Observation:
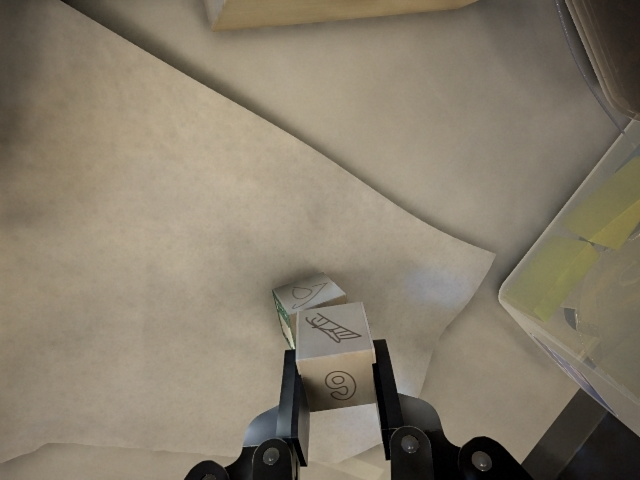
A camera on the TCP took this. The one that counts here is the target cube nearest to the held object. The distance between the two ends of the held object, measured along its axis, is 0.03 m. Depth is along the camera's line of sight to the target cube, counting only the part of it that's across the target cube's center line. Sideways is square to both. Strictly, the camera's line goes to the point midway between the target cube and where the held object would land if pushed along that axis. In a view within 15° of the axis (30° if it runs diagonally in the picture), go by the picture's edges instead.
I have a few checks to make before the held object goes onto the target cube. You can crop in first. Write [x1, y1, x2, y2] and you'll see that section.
[250, 260, 400, 410]
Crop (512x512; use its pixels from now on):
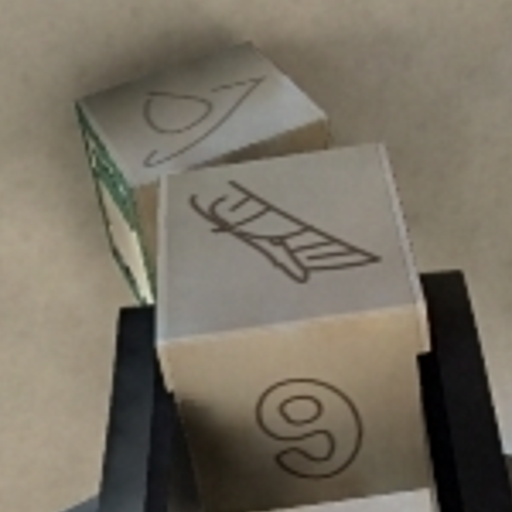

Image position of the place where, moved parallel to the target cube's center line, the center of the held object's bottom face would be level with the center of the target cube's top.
[263, 214]

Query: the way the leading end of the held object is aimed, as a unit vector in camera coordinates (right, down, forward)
[-0.05, -0.45, 0.89]

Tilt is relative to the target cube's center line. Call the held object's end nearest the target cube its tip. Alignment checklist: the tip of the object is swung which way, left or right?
right

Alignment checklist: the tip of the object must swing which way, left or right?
left

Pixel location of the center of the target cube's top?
[249, 240]

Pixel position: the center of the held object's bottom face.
[286, 242]

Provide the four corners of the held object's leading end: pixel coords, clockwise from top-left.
[158, 172], [384, 138], [404, 307], [196, 338]

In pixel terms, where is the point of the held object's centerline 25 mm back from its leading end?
[303, 388]

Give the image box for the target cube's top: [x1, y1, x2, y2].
[129, 114, 356, 364]

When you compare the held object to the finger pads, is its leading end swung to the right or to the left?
Left

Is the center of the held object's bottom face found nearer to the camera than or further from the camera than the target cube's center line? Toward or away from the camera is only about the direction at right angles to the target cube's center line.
Nearer

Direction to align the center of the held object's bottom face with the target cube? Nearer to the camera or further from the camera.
Further
